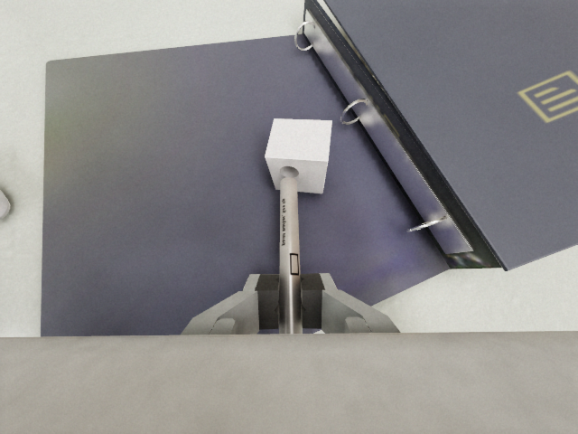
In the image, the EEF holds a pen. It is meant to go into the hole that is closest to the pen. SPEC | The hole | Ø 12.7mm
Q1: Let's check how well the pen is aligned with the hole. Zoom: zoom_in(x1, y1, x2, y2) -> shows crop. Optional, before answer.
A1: zoom_in(220, 130, 320, 230)
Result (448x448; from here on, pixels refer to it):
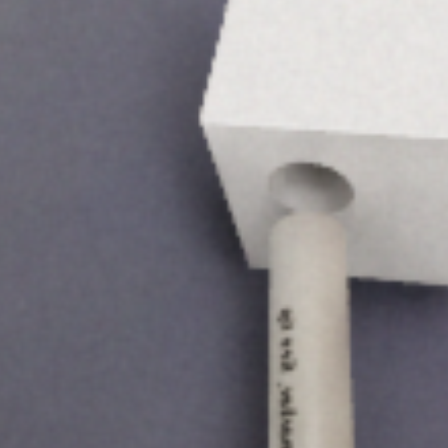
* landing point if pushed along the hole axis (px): (313,198)
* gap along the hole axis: 5.5 mm

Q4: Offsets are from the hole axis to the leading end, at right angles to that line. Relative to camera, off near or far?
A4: Far

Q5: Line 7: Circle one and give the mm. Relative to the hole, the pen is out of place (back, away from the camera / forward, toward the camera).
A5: Back, away from the camera, 2.1 mm
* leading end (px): (308,230)
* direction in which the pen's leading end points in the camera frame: [-0.01, -0.90, 0.44]
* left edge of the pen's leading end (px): (270,228)

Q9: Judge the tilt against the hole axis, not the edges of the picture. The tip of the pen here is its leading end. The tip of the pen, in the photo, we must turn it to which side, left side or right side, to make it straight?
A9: right

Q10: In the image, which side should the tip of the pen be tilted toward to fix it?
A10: Right
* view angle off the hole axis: 57 degrees
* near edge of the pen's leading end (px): (311,206)

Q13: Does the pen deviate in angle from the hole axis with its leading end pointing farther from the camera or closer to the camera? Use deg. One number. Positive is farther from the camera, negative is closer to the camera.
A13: 7
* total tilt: 11 degrees
